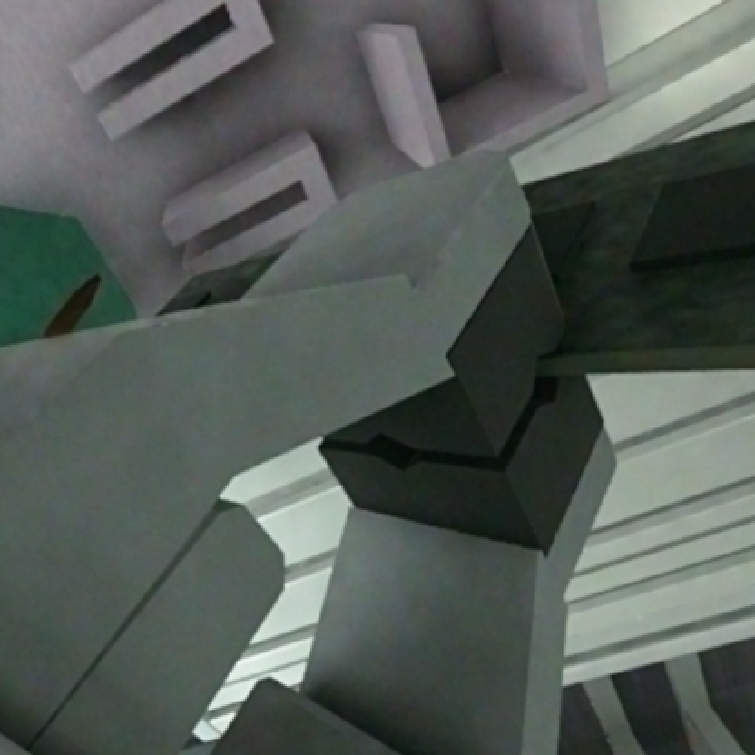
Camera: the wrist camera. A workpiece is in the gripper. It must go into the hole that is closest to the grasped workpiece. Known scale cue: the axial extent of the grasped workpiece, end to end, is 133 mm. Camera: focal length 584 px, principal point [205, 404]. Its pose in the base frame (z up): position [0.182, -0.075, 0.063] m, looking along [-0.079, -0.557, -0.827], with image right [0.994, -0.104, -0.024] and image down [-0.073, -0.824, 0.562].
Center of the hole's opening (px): [70, 314]
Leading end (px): [147, 328]
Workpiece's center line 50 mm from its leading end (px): [367, 289]
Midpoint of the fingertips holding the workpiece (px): [485, 306]
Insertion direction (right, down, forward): [-0.85, 0.23, 0.48]
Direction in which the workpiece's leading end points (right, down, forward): [-0.61, -0.01, 0.79]
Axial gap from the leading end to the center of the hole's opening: 16.9 mm
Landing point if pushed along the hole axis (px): [81, 352]

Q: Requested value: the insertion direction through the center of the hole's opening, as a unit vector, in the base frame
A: [-0.90, -0.37, -0.25]

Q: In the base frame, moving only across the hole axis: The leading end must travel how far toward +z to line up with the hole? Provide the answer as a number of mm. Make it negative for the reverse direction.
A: -4.1

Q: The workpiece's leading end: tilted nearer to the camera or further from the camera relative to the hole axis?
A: Further

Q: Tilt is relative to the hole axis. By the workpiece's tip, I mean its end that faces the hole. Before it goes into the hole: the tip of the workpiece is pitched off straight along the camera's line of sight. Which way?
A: Away from the lens

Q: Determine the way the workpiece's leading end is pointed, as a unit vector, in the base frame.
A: [-0.67, -0.37, -0.64]

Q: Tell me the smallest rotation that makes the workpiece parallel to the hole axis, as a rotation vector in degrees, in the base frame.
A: [-9, 25, -5]

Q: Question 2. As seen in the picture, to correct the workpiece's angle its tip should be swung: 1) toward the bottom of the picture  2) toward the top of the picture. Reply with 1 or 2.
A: 1

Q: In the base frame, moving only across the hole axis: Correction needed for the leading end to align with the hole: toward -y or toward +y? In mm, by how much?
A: +y, 6.7 mm
